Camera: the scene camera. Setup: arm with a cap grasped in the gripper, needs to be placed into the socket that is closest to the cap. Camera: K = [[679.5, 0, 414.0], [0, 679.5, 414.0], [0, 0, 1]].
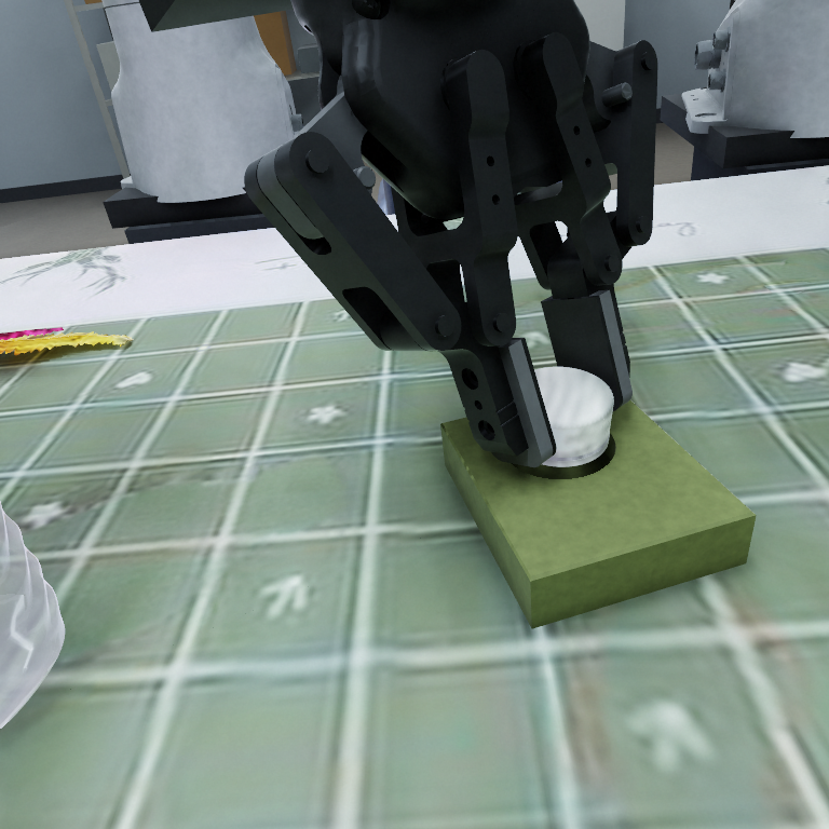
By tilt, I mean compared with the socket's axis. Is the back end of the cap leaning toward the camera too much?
Yes

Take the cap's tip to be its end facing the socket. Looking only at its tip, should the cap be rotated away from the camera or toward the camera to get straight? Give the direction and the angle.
Toward the camera, 4°

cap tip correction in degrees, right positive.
4

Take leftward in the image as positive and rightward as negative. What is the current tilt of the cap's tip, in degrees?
4°
